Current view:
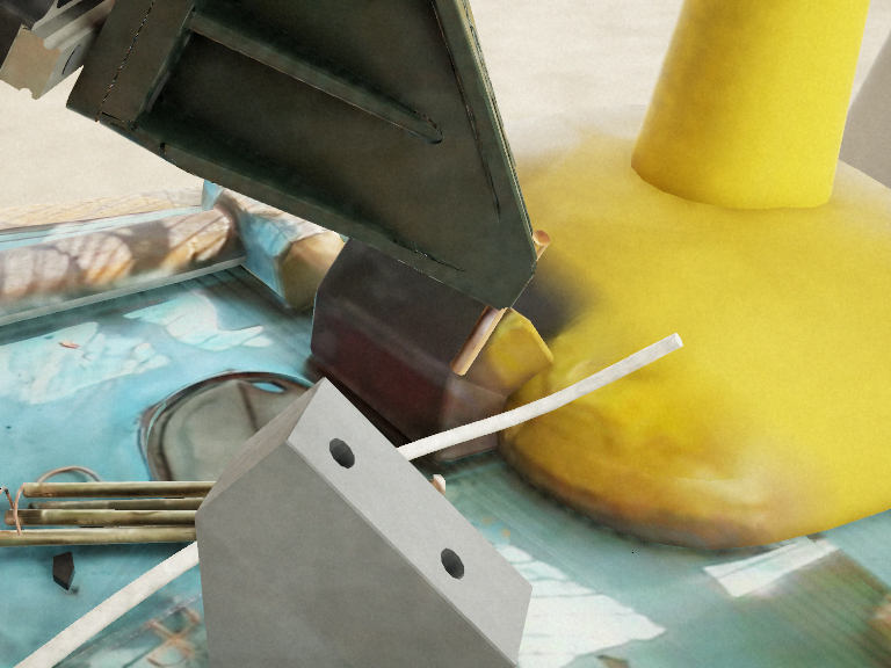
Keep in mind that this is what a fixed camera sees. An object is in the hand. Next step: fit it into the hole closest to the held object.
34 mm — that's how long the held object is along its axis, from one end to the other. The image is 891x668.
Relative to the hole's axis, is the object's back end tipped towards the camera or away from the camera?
Towards
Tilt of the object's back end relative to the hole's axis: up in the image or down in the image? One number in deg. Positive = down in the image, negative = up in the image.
-17
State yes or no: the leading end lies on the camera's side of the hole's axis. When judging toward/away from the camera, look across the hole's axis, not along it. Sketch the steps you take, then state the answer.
Leading end at [456, 369], hole at [342, 453]
Gap along the axis ≈ 28.3 mm
Pushed straight in, it lands at [359, 446]
Its miss has a component of 18.2 px away from the camera
Scale that way ≈ 2.5 px/mm
Offset = 18.2 / 2.5 = 7.3 mm
=> No
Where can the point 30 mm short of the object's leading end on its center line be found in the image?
[533, 248]
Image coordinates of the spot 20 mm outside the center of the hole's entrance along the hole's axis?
[411, 398]
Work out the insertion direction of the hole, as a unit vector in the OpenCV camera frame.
[-0.71, 0.57, 0.41]
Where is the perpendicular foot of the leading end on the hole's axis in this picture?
[440, 375]
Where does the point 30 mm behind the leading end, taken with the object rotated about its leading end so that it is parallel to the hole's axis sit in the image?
[569, 281]
